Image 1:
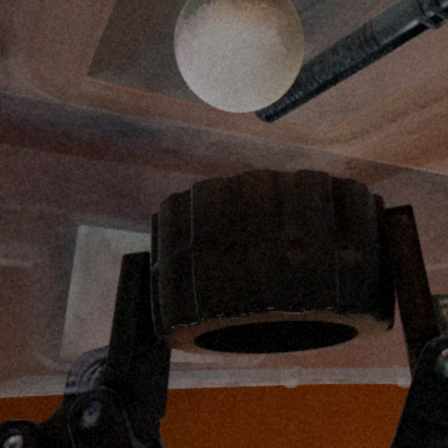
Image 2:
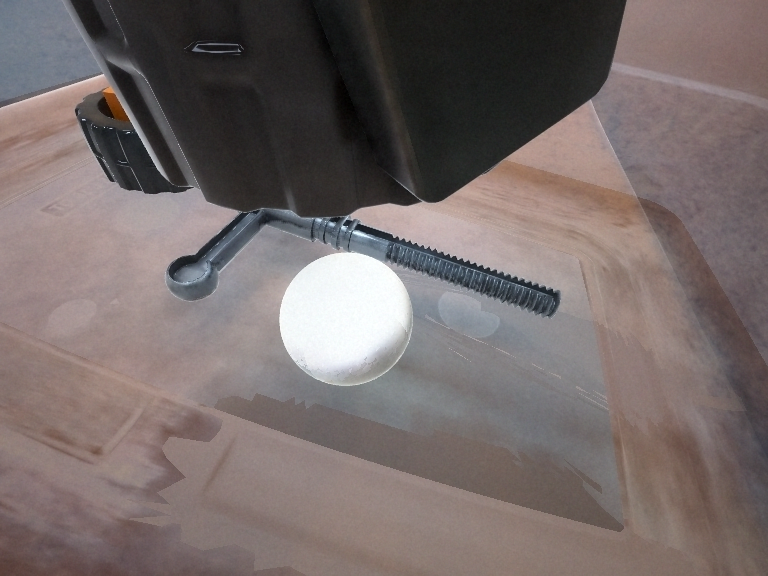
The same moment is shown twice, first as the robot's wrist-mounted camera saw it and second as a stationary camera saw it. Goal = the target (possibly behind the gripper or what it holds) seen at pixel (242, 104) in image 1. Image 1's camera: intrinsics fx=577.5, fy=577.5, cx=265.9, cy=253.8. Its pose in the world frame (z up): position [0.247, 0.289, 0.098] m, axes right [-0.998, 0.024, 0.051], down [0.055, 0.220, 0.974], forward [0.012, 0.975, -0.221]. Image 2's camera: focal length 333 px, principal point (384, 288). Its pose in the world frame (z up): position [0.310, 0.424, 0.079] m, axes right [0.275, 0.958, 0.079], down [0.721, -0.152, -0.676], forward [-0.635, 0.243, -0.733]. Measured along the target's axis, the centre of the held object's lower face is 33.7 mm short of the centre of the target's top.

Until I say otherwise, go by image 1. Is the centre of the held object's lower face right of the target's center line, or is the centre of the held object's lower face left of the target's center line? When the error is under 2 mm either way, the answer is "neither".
Right

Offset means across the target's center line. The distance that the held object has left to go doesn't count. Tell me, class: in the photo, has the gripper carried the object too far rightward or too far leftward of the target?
It has carried it too far rightward.

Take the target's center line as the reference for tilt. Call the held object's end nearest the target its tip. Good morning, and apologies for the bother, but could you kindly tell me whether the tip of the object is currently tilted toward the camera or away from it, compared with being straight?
Away

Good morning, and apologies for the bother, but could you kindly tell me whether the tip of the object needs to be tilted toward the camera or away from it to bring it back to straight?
Toward
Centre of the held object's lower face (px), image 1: (268, 220)
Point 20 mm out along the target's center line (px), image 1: (245, 172)
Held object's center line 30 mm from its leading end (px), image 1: (275, 332)
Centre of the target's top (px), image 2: (347, 272)
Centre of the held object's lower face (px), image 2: (341, 116)
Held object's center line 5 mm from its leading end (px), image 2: (337, 85)
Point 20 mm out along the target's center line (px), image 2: (347, 200)
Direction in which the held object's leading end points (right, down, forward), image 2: [0.03, 0.66, 0.75]
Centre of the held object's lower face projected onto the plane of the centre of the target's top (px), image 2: (343, 256)
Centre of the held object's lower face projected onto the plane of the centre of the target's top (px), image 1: (262, 103)

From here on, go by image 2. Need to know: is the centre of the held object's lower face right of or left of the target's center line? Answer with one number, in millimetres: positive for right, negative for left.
-1.0
